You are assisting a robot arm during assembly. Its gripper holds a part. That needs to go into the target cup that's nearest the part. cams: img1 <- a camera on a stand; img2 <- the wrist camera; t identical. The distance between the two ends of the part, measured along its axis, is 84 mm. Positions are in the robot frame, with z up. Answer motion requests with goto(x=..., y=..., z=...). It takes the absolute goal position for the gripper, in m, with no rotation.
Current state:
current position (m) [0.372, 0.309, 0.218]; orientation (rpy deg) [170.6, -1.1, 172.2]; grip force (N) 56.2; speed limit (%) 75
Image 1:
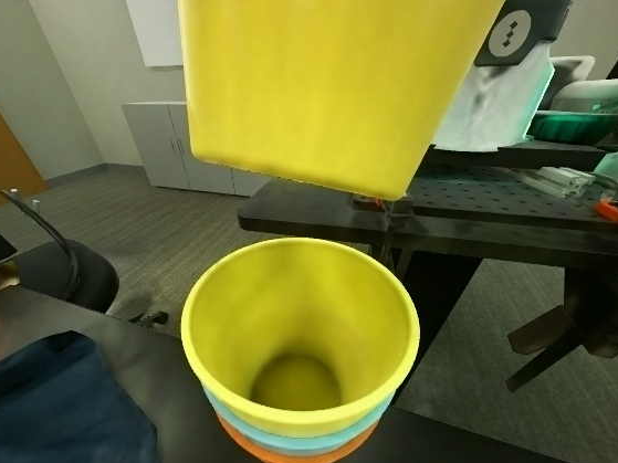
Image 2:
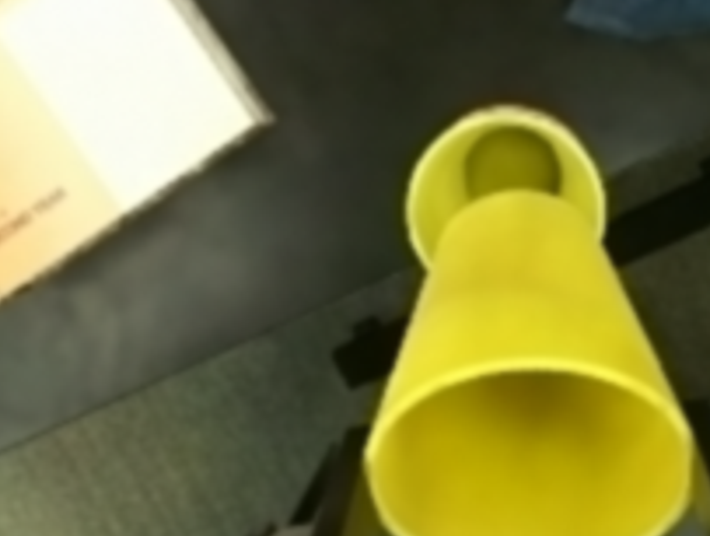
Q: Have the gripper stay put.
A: goto(x=0.372, y=0.309, z=0.218)
